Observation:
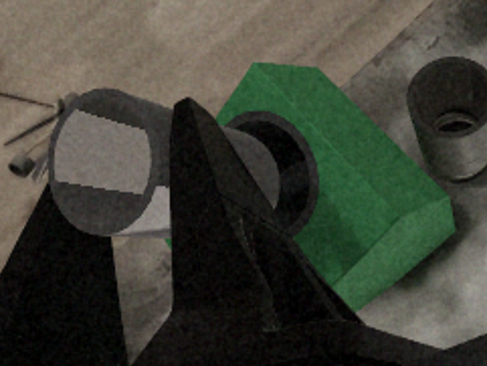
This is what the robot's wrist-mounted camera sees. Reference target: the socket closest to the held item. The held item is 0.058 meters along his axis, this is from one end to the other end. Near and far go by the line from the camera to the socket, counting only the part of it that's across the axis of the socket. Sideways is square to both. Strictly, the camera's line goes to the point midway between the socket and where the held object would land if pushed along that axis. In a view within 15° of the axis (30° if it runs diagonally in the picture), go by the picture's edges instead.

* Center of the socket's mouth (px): [259, 177]
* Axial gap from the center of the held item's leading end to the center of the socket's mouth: 17.2 mm
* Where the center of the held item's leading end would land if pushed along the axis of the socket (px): [264, 179]
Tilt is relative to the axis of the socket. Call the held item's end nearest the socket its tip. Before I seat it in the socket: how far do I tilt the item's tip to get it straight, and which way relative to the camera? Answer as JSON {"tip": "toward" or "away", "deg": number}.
{"tip": "toward", "deg": 13}
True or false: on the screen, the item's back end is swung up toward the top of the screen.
True
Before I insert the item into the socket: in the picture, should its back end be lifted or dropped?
Dropped
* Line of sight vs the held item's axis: 30 degrees
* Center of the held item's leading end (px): [229, 184]
